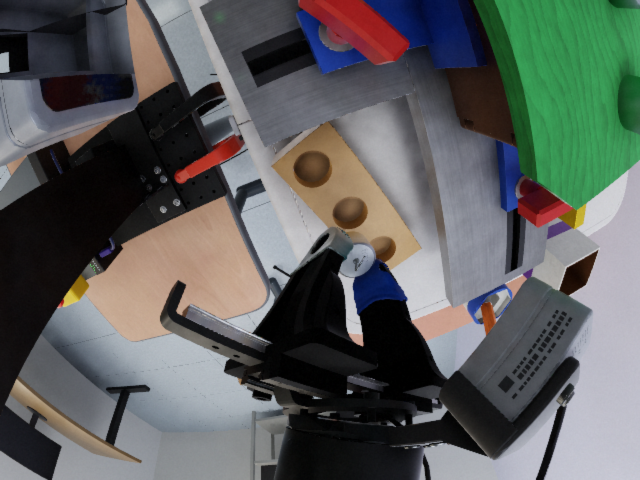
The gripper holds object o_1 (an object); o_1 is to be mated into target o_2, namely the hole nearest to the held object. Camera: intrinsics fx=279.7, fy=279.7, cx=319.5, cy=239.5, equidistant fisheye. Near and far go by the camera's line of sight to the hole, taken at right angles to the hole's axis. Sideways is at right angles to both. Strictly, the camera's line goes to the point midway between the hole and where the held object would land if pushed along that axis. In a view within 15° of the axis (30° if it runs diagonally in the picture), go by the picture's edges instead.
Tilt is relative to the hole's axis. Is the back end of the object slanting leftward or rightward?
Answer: It slants rightward.

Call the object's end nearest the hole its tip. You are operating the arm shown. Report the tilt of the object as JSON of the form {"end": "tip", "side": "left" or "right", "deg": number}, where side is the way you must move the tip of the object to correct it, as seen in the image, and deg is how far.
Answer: {"end": "tip", "side": "right", "deg": 6}

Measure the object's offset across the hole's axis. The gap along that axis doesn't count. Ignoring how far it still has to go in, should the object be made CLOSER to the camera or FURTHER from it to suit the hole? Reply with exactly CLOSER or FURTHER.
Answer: CLOSER
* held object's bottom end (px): (349, 248)
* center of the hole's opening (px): (350, 213)
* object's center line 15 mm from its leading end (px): (356, 261)
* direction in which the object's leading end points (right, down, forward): [-0.19, -0.46, 0.87]
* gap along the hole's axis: 33.1 mm
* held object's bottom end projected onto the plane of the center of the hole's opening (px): (340, 224)
